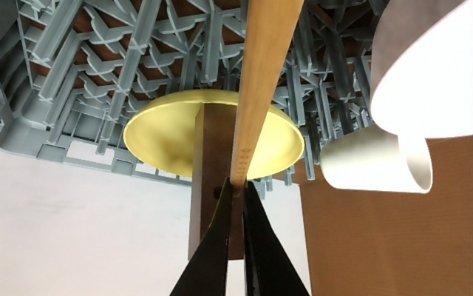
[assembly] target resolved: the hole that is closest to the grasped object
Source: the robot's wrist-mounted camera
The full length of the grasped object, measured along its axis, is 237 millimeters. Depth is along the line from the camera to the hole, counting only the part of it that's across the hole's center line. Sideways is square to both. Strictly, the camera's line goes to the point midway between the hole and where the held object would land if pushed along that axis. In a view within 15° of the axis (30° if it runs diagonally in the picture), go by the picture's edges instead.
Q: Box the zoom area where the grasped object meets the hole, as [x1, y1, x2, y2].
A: [190, 160, 290, 260]
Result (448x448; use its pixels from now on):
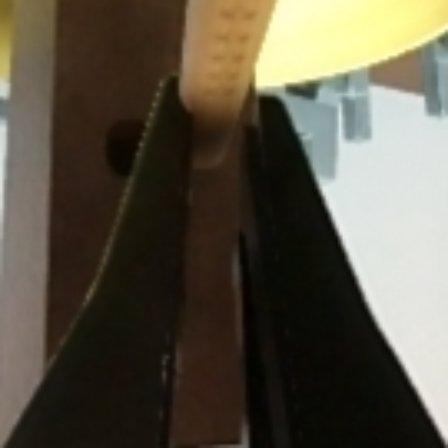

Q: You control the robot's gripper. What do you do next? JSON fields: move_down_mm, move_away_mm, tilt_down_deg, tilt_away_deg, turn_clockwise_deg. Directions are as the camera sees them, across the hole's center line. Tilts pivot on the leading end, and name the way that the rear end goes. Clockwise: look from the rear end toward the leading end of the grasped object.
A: {"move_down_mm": -4.8, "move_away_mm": -1.4, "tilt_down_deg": 11, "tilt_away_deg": 18, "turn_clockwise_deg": 0}
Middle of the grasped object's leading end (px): [199, 145]
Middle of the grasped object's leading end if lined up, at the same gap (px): [175, 120]
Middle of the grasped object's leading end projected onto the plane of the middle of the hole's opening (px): [155, 170]
